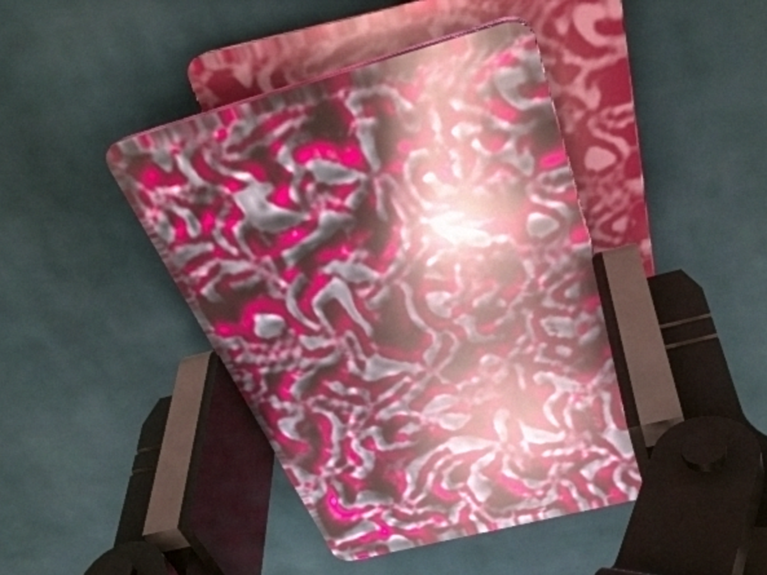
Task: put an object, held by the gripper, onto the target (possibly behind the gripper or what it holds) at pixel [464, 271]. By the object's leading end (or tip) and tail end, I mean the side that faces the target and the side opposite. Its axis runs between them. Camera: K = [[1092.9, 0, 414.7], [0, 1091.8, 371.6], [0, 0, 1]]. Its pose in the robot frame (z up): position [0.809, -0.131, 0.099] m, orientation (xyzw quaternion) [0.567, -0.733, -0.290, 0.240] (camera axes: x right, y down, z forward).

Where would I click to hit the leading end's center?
[417, 335]
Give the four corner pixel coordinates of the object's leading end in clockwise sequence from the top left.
[105, 141], [527, 7], [656, 483], [345, 552]
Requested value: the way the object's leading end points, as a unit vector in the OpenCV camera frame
[-0.01, -0.66, 0.75]
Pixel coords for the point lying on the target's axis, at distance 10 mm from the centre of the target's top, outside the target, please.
[467, 313]
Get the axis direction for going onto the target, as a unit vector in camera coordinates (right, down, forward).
[-0.02, -0.70, 0.72]
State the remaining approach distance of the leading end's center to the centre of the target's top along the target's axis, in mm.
9.8 mm
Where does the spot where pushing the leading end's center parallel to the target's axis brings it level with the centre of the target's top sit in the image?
[416, 294]
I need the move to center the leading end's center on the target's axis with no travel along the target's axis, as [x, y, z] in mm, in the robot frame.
[2.6, -8.4, 0.0]
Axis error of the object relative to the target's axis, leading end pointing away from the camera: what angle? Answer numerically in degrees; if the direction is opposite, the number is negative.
3
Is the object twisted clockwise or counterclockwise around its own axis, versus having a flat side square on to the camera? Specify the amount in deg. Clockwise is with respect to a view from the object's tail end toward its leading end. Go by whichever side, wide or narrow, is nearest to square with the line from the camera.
counterclockwise, 18 degrees
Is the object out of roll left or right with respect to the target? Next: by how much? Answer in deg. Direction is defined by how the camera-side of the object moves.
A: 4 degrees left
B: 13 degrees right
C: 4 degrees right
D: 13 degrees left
A
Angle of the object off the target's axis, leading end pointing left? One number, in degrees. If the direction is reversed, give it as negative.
-1
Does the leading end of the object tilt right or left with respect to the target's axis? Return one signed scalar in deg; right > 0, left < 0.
1
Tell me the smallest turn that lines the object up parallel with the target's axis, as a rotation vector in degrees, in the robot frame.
[0, -3, 0]
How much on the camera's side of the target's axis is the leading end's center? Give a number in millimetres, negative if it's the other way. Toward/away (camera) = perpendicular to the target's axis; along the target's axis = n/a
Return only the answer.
-4.0
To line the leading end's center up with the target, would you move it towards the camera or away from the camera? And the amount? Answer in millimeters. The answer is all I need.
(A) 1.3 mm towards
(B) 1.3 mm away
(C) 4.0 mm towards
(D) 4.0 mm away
C
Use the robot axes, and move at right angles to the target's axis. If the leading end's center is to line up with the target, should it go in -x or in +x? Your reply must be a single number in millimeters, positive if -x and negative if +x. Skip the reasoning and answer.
-2.6
